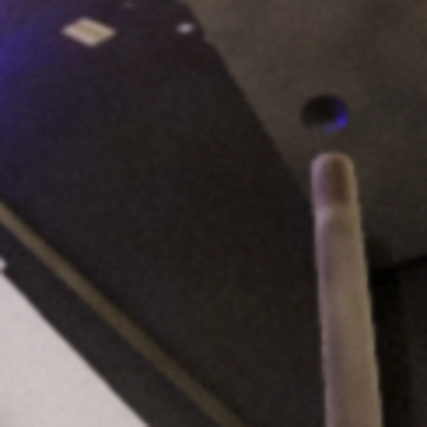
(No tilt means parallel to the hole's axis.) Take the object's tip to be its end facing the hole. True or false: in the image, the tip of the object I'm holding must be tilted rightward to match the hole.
False
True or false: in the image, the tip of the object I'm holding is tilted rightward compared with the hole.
True
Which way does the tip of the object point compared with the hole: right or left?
Right
